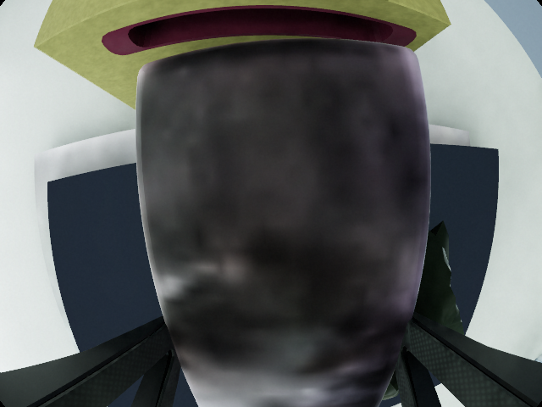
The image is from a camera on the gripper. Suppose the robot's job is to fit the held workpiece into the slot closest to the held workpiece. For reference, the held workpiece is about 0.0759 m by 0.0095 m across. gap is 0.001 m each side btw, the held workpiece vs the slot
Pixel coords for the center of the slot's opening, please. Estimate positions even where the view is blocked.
(264, 21)

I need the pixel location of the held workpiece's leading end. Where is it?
(274, 43)

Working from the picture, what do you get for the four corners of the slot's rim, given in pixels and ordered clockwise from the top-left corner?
(122, 30), (398, 27), (380, 44), (138, 49)

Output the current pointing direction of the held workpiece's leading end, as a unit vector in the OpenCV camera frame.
[-0.05, -0.99, -0.15]

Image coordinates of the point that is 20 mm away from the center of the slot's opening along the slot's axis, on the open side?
(268, 81)

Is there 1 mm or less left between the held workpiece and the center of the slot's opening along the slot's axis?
No

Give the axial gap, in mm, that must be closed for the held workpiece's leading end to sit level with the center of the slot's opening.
9.4 mm

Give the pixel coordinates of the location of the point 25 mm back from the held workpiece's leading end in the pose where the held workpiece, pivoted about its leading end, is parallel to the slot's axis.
(281, 135)

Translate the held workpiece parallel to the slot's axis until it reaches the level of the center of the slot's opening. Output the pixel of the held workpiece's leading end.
(272, 16)

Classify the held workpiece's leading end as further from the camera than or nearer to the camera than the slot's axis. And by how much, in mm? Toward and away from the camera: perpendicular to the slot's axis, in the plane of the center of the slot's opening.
Nearer, 1.8 mm

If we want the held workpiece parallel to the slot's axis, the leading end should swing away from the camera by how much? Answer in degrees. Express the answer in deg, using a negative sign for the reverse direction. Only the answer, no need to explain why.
4

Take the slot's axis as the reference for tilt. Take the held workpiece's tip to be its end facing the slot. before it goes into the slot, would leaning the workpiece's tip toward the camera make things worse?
yes

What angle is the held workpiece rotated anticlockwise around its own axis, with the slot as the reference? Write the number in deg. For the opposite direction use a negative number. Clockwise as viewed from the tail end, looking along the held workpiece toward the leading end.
9

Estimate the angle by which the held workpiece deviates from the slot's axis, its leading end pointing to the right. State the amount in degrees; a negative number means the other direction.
1
